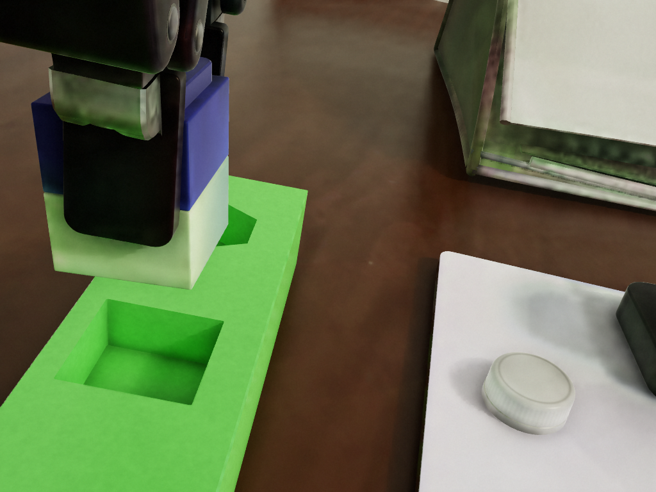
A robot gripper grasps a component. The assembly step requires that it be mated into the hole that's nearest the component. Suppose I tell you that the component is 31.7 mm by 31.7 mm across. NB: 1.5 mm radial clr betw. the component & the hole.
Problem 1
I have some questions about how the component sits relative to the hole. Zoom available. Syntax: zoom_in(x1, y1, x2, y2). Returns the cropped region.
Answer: zoom_in(0, 172, 320, 492)
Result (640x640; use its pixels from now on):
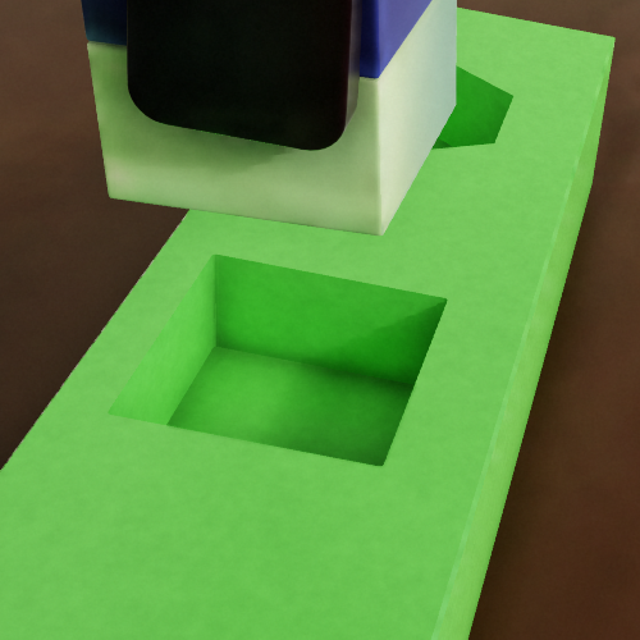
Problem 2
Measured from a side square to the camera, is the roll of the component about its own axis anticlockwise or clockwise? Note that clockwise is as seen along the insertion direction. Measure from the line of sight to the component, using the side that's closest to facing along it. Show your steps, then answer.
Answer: Across its lower end, its midline runs from (169, 132) to (422, 166)
Square to the camera, that would run from (156, 157) to (427, 141)
So it's rolled about 22° clockwise
Final answer: Clockwise
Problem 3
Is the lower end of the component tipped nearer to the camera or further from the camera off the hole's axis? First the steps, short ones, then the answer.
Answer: If it were straight, the component would be seen about 58° from end-on
It's seen about 60° from end-on
Its back end leans 60 - 58 = 2° further from the camera, so its lower end points nearer to the camera
Final answer: Nearer
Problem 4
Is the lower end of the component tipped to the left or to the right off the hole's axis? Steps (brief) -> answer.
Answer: Lower end at (295, 149)
10 mm back along its center line: (290, 75)
If it were straight, that would be at (297, 77)
The difference has a component of 6.4 px to the left
At about 8.8 px/mm, that's 6.4 / 8.8 = 0.7 mm
Its back end leans asin(0.7 / 10) = 4° that way, so its lower end points to the right
Final answer: Right
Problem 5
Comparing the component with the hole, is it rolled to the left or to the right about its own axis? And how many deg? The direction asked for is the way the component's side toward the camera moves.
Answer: Left, 2°
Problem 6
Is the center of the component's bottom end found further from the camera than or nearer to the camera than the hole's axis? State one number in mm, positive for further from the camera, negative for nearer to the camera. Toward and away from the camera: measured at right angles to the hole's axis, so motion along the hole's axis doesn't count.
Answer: -0.7
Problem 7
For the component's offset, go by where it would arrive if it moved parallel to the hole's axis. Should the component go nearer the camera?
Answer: No
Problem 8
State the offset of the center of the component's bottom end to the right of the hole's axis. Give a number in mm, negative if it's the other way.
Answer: -0.2
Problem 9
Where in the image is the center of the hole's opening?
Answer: (290, 351)
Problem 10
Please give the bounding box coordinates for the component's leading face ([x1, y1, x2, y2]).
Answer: [107, 74, 456, 238]
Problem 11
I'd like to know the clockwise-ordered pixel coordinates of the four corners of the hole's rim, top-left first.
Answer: (213, 253), (448, 298), (382, 467), (106, 413)
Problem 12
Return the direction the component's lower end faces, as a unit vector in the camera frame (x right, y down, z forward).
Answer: [-0.08, 0.86, 0.50]
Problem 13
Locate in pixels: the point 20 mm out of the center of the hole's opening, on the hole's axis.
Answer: (294, 230)
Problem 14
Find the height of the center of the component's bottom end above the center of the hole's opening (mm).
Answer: 32.5 mm
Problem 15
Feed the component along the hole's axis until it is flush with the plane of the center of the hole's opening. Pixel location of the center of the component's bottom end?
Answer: (289, 355)
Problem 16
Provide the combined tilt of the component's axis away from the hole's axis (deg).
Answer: 5°
